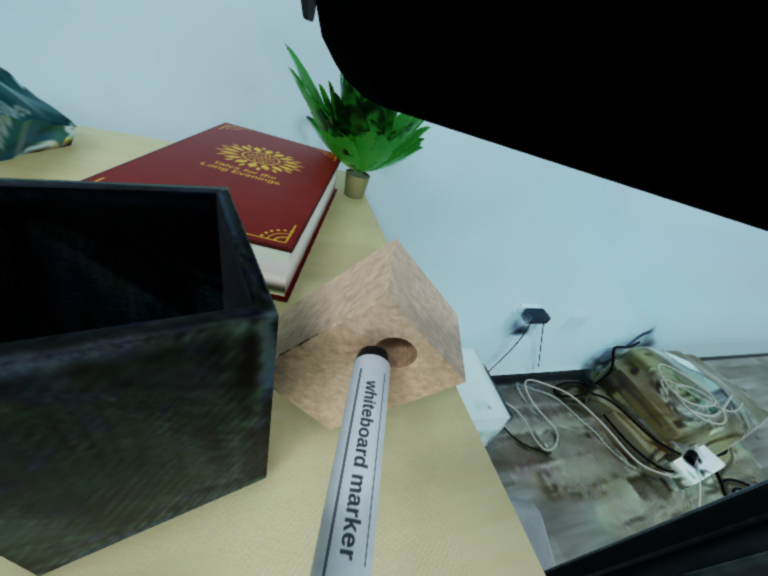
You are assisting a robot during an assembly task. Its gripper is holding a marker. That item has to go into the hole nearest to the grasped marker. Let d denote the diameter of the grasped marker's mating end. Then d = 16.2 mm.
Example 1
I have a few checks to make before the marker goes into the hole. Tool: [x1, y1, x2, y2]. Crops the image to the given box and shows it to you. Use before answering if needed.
[250, 290, 490, 530]
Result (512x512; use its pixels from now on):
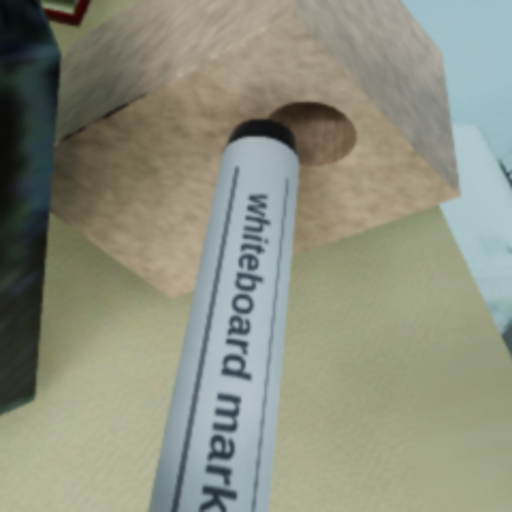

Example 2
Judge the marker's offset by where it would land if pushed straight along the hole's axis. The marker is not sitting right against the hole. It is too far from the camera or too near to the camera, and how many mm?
Too near to the camera, by 2.2 mm.

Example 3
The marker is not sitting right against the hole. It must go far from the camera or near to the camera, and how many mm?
Far from the camera, by 2.2 mm.

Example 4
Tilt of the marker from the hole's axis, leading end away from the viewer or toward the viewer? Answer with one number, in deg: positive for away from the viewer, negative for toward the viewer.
0

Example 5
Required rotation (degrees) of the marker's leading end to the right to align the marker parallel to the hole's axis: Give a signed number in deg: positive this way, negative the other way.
1

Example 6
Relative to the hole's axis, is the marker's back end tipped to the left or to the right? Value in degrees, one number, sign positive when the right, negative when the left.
1

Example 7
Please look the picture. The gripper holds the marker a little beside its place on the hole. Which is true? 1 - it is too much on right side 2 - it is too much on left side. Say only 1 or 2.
2

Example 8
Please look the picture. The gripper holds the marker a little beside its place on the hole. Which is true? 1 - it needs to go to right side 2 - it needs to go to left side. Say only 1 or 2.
1

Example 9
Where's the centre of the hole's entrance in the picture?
(309, 134)

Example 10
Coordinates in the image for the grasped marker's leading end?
(264, 138)

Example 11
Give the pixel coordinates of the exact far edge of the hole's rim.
(304, 165)

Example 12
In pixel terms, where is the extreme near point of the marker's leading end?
(266, 115)

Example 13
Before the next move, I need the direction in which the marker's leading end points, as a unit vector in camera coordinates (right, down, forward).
[0.09, -0.59, 0.80]

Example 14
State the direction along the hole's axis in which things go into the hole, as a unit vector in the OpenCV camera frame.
[0.10, -0.59, 0.80]

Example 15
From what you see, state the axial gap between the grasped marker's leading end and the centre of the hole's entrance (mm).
5.0 mm

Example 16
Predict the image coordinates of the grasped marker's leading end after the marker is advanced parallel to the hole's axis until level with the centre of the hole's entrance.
(266, 121)
